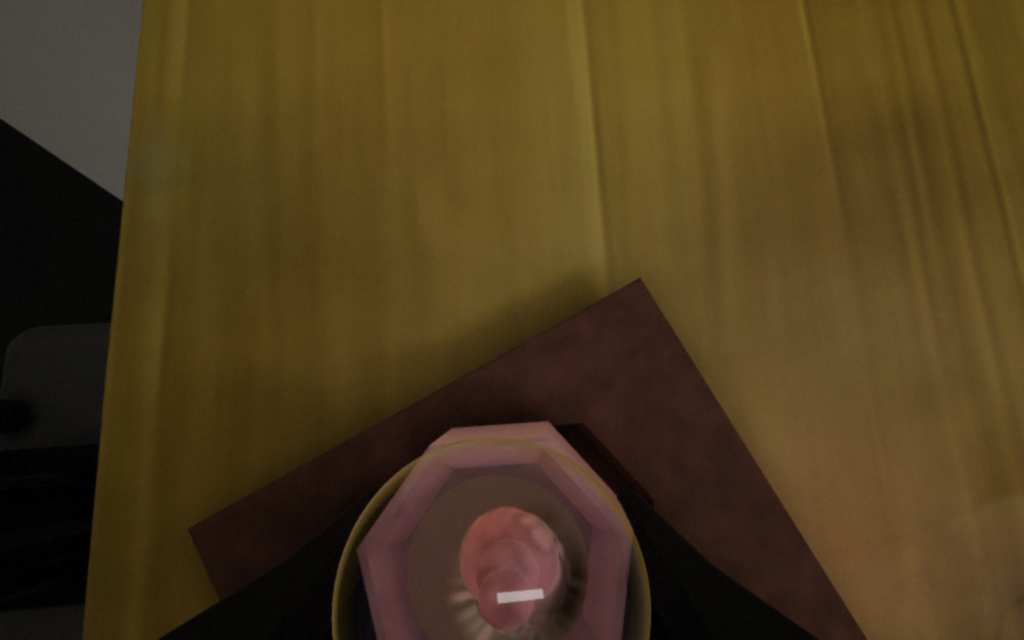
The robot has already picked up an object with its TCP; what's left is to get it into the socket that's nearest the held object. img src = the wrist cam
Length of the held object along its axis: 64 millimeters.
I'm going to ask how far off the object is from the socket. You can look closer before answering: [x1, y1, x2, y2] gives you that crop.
[200, 100, 740, 640]
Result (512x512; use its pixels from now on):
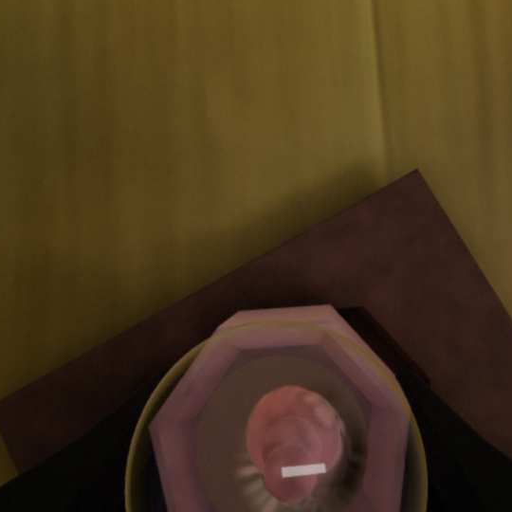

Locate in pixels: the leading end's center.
(291, 407)

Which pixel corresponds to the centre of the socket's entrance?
(323, 415)

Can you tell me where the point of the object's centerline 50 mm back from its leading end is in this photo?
(281, 466)

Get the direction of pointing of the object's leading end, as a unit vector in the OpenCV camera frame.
[0.02, 0.20, 0.98]

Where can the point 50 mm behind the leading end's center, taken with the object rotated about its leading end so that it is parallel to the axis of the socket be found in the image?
(311, 464)

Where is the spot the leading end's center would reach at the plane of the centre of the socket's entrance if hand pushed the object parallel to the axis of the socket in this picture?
(290, 405)

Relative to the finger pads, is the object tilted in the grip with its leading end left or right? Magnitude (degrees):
right, 1°

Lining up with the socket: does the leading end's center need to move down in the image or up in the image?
down

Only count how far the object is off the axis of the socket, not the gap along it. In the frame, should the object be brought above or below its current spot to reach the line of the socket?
Below

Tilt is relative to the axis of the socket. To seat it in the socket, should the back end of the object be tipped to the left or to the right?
right

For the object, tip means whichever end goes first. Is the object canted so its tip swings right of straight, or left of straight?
Right

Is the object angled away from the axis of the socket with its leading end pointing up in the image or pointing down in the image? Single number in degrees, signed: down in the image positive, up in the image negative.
0
